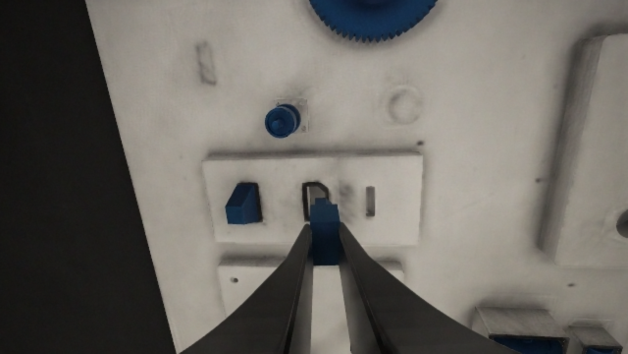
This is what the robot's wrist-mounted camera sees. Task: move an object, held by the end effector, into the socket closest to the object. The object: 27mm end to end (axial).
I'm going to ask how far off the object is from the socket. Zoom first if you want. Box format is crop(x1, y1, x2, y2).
crop(270, 170, 370, 270)
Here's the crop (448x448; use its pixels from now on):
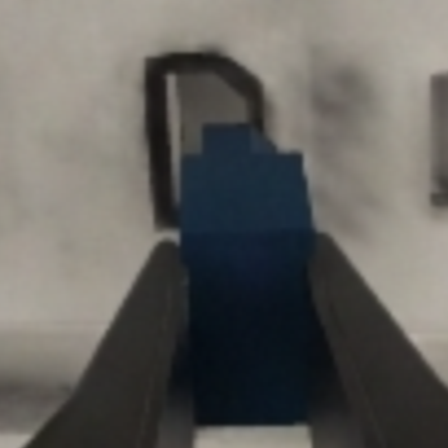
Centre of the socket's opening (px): (208, 143)
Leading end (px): (240, 191)
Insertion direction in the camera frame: [0.12, -0.32, 0.94]
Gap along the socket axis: 14 mm
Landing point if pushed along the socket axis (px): (251, 140)
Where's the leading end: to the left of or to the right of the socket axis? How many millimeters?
Right, 5 mm
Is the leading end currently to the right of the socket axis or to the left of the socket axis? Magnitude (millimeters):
Right, 5 mm
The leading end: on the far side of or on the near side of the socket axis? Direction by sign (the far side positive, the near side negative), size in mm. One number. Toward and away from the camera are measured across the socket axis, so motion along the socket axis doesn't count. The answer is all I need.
-2
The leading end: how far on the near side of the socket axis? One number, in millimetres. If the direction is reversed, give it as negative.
2
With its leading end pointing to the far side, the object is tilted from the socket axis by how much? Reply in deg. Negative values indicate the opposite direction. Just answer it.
-1
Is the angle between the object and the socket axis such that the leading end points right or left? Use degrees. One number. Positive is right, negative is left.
-8
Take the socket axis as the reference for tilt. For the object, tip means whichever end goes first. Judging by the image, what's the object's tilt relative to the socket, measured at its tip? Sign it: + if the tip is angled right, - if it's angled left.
-8°
